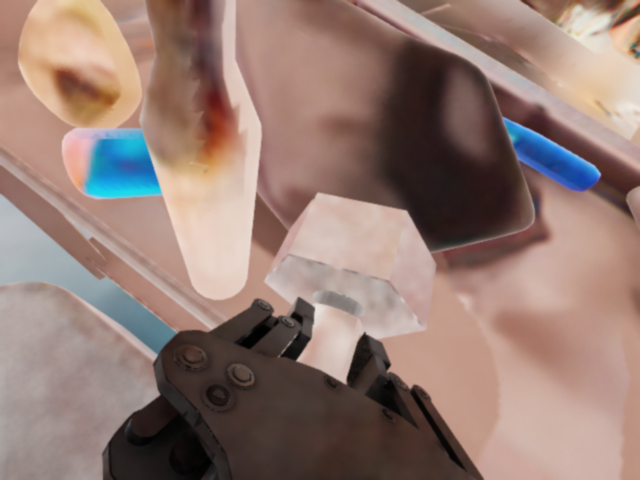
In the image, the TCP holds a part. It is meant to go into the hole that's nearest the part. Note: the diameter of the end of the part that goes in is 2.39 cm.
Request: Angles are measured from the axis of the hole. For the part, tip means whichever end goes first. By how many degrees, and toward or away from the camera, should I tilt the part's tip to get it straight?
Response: 11.0 degrees, away from the camera.
